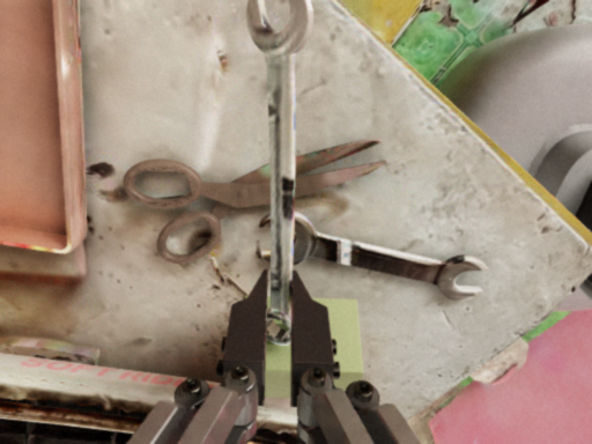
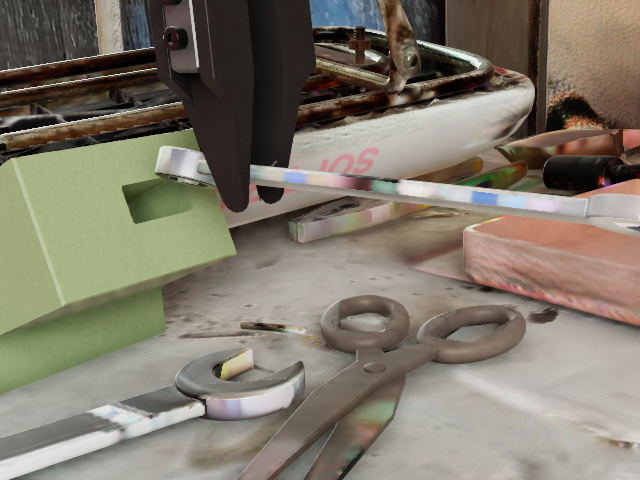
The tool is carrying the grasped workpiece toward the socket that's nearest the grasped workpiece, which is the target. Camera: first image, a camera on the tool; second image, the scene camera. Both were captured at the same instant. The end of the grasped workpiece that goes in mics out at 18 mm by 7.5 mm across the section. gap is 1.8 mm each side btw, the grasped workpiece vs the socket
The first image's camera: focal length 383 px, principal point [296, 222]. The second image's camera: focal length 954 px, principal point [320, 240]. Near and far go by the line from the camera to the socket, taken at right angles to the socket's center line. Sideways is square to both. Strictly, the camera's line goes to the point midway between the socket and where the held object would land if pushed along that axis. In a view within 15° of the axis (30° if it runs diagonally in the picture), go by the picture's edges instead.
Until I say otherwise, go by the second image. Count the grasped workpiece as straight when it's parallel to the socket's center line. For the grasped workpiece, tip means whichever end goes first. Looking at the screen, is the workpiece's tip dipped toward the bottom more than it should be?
No
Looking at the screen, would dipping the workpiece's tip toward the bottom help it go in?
Yes
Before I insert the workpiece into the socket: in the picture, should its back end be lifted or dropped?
Lifted
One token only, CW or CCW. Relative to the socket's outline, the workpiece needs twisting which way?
CCW
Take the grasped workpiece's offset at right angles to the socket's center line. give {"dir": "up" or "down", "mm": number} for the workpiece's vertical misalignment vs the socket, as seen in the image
{"dir": "up", "mm": 6.5}
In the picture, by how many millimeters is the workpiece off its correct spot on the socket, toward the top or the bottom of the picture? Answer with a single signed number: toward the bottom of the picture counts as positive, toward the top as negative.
-6.5 mm
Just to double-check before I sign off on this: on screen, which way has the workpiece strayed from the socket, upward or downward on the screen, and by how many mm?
Upward, 6.5 mm
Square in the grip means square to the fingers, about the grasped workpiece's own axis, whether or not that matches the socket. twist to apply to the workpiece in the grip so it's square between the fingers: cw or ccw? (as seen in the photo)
ccw
